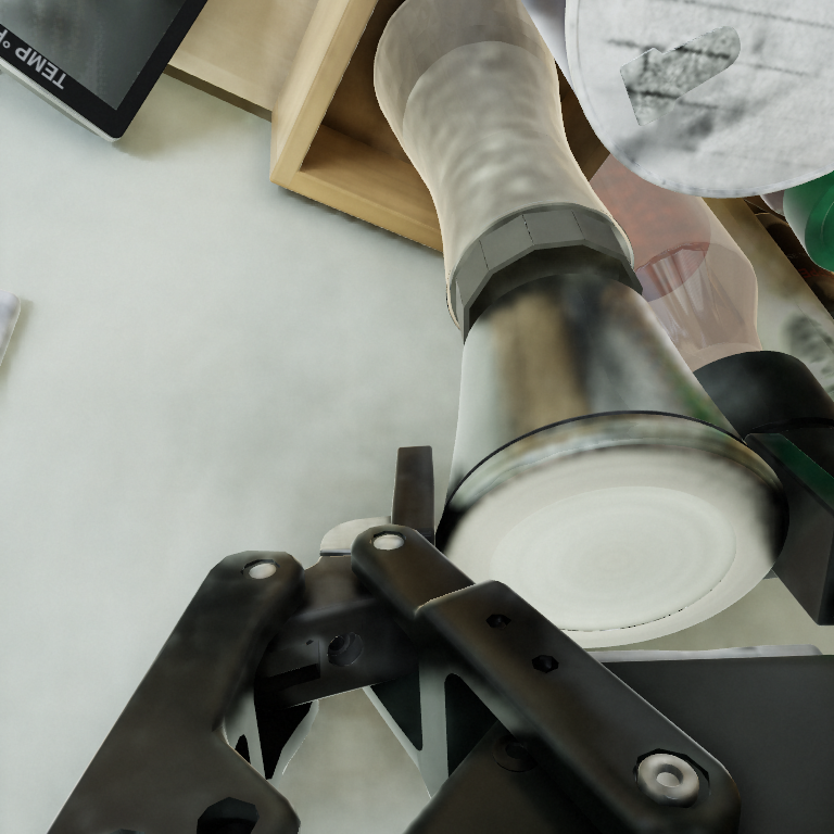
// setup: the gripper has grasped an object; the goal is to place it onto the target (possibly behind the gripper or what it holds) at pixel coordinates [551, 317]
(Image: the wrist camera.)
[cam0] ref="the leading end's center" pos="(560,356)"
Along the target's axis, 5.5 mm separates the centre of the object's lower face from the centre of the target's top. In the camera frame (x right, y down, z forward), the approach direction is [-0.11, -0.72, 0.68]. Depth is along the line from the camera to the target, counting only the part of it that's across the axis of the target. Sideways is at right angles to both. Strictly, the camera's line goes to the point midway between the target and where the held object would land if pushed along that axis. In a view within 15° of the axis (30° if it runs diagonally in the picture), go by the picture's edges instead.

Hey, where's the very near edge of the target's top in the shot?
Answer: (527,247)
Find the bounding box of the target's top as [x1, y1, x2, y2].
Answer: [463, 239, 640, 382]
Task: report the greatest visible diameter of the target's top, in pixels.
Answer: 184 px
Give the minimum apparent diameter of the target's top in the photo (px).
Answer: 134 px
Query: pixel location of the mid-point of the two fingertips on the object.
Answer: (579,471)
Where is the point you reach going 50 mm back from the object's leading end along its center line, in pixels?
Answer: (599,518)
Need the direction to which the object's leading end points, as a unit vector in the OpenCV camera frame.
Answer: [-0.02, -0.69, 0.72]
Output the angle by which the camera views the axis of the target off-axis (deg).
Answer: 42 degrees
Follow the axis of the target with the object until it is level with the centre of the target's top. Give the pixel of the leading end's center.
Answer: (555,341)
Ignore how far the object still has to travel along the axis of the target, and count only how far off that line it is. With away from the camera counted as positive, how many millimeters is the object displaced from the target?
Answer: 8 mm
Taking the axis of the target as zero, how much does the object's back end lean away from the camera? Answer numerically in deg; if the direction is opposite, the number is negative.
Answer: -5
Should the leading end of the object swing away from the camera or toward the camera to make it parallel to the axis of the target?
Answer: Toward
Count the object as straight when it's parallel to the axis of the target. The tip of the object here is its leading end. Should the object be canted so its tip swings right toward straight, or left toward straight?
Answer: Left
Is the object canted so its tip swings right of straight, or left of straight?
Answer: Right
